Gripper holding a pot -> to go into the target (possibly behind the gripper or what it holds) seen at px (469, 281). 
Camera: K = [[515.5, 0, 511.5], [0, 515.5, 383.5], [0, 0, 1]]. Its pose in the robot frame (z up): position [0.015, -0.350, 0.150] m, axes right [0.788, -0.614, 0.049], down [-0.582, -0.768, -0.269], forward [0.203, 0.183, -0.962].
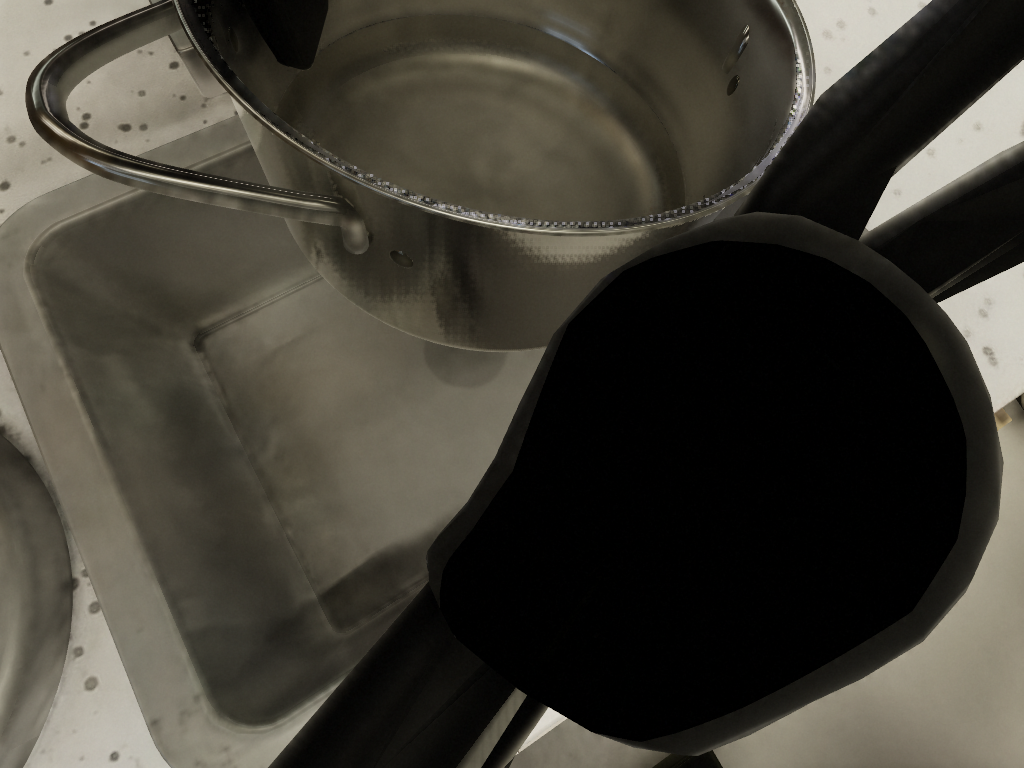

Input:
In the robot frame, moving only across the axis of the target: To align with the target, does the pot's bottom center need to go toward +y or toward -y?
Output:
-y

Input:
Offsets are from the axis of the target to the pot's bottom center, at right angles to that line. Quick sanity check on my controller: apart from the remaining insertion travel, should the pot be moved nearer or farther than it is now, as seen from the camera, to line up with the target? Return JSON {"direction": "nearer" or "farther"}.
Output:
{"direction": "nearer"}

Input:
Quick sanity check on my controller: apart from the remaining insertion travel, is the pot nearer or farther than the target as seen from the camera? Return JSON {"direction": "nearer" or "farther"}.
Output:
{"direction": "farther"}

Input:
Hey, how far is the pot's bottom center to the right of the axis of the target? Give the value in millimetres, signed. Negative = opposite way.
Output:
5.6

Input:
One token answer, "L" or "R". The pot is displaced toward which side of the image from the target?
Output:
R

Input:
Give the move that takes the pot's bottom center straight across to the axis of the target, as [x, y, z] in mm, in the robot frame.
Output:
[-19.6, -17.9, 0.0]

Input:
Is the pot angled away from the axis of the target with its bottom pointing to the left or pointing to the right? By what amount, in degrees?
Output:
8 degrees left

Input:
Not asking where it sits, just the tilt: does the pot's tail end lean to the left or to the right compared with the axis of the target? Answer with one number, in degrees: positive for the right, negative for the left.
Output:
8

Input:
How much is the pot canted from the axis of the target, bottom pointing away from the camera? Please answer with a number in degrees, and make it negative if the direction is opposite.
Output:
-7

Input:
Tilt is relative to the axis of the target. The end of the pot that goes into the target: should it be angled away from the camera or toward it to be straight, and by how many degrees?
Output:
Away from the camera, 7°

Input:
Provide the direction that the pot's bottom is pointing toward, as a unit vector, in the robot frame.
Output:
[-0.17, -0.02, -0.98]

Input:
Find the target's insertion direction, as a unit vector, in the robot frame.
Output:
[0.00, 0.00, -1.00]
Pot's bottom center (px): [484, 193]
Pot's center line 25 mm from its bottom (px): [496, 126]
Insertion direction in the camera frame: [-0.05, 0.27, 0.96]
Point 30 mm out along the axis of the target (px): [465, 227]
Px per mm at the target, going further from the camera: 2.9
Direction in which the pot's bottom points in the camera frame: [-0.17, 0.38, 0.91]
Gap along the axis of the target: 8.2 mm
